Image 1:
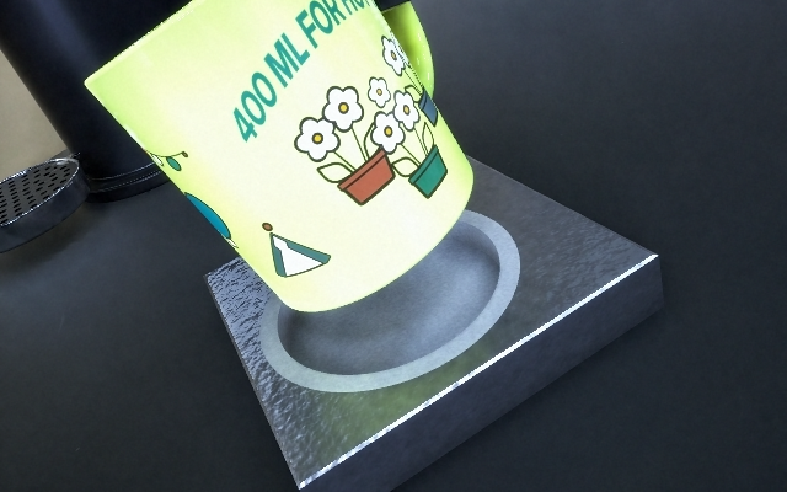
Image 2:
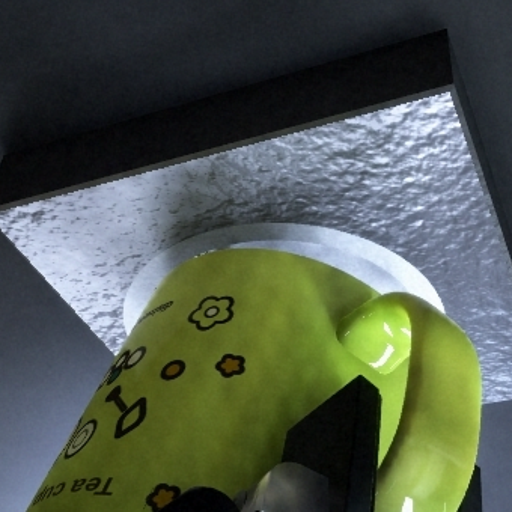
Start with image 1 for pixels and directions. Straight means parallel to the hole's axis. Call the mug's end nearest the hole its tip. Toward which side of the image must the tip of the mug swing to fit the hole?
Left

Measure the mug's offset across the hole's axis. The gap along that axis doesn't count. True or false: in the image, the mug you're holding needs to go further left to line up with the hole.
True

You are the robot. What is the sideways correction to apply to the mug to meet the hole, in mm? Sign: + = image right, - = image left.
-4.1 mm

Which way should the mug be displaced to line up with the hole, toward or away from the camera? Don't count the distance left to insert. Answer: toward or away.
toward

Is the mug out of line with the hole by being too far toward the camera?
No

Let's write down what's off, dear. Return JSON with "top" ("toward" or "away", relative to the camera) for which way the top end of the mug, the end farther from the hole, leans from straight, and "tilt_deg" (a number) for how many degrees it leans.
{"top": "away", "tilt_deg": 6}

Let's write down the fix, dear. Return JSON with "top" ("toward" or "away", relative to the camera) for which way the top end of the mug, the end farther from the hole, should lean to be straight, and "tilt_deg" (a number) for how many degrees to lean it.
{"top": "toward", "tilt_deg": 6}

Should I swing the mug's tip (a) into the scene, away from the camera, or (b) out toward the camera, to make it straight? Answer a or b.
a
